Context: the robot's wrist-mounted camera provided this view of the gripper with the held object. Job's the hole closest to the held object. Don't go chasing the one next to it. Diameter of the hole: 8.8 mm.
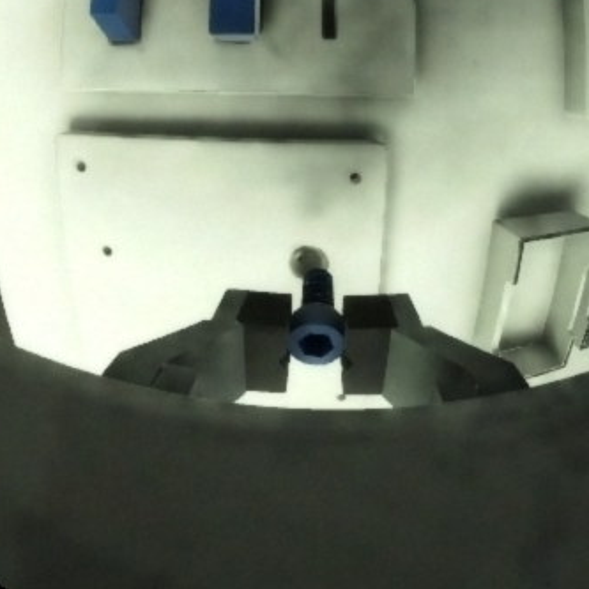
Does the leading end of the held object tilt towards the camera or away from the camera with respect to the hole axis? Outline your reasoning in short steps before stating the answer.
If it were straight, the held object would be seen about 28° from end-on
It's seen about 31° from end-on
Its tail end leans 31 - 28 = 3° away from the camera, so its leading end points towards the camera
=> Towards

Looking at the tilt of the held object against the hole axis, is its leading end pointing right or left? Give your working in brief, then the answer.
Leading end at (318, 280)
20 mm back along its center line: (316, 323)
If it were straight, that would be at (323, 318)
The difference has a component of 7.5 px left
At about 4.4 px/mm, that's 7.5 / 4.4 = 1.7 mm
Its tail end leans asin(1.7 / 20) = 5° that way, so its leading end points right
=> Right

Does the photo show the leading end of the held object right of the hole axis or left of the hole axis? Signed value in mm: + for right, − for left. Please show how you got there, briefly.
Leading end at (318, 280), hole at (309, 264)
Gap along the axis ≈ 19.1 mm
Pushed straight in, it lands at (314, 252)
Its miss has a component of 6.5 px right
Scale that way ≈ 3.14 px/mm
Offset = 6.5 / 3.14 = 2.1 mm
=> 2.1

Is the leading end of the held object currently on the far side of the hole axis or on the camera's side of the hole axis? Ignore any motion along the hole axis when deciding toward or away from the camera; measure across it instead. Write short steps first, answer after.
Leading end at (318, 280), hole at (309, 264)
Gap along the axis ≈ 19.1 mm
Pushed straight in, it lands at (314, 252)
Its miss has a component of 11.4 px towards the camera
Scale that way ≈ 2.78 px/mm
Offset = 11.4 / 2.78 = 4.1 mm
=> Camera's side

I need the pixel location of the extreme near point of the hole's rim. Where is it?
(307, 252)

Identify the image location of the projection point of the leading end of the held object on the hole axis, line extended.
(311, 293)

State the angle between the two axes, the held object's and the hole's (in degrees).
6

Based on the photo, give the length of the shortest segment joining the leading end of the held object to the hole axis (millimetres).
4.6
